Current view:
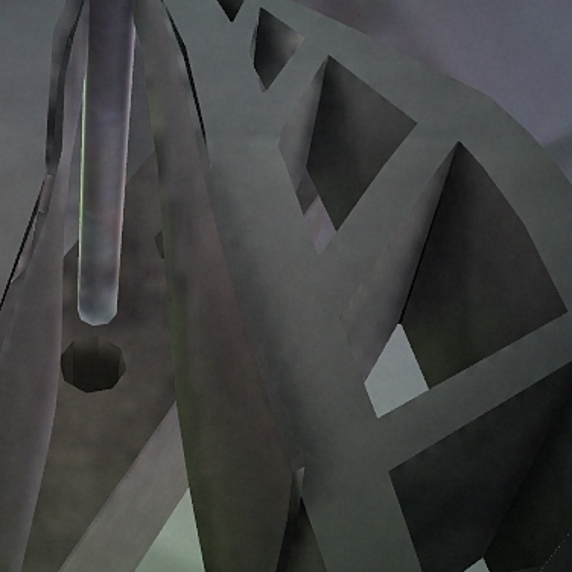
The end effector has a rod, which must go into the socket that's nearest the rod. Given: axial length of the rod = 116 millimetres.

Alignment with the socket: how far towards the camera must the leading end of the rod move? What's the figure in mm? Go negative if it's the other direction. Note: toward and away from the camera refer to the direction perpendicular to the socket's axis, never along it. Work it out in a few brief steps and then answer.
Leading end at [96, 311], socket at [92, 364]
Gap along the axis ≈ 1.3 mm
Pushed straight in, it lands at [96, 317]
Its miss has a component of 47.1 px away from the camera
Scale that way ≈ 6.91 px/mm
Offset = 47.1 / 6.91 = 6.8 mm
So: +6.8
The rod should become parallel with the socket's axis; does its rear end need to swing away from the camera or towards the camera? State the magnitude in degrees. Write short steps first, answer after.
If it were straight, the rod would be seen about 35° from end-on
It's seen about 42° from end-on
Its rear end leans 42 - 35 = 7° away from the camera, so its leading end points towards the camera
So: towards, 7°
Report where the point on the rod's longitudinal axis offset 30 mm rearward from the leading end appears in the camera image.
[106, 115]
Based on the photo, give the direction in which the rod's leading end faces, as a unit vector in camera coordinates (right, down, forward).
[-0.07, 0.69, 0.72]
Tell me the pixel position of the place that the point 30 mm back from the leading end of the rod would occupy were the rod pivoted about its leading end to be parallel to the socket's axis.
[105, 138]
